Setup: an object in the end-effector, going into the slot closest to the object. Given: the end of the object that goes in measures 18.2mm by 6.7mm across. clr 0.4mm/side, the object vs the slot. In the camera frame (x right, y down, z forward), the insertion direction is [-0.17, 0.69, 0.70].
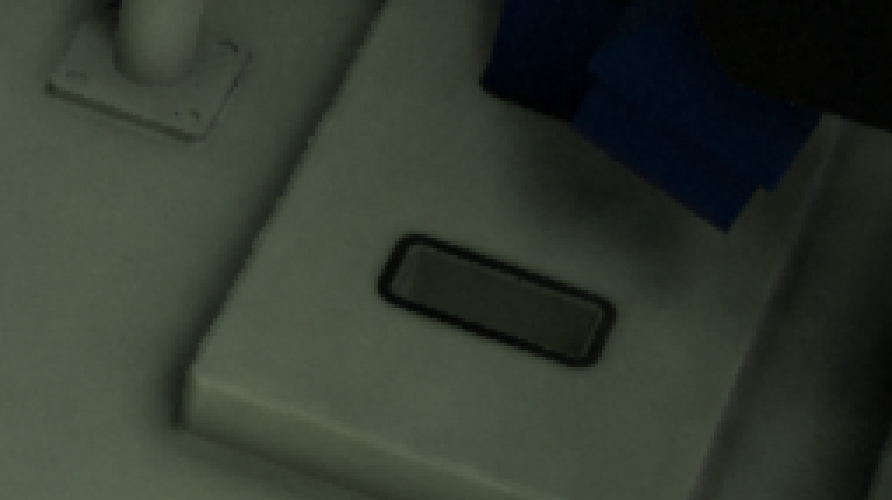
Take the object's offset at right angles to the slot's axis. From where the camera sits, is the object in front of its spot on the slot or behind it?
in front
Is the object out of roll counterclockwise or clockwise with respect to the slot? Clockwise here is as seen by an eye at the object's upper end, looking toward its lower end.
clockwise
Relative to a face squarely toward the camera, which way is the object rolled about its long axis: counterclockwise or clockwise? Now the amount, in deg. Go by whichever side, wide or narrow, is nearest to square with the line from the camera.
clockwise, 1°
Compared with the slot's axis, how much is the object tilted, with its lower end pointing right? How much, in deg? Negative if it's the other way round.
-12
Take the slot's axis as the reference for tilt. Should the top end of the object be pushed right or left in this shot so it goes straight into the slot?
Left.
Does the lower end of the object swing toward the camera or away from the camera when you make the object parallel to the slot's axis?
toward
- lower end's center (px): (660, 160)
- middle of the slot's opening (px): (497, 300)
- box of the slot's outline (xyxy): [393, 245, 600, 355]
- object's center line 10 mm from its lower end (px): (701, 97)
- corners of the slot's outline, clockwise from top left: (416, 245), (600, 308), (579, 355), (393, 291)
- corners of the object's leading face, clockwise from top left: (596, 86), (753, 192), (725, 234), (566, 127)
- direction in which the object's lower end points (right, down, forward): [-0.33, 0.53, 0.78]
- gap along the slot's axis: 24.8 mm
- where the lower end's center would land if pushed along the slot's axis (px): (607, 346)
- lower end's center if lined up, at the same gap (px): (545, 112)
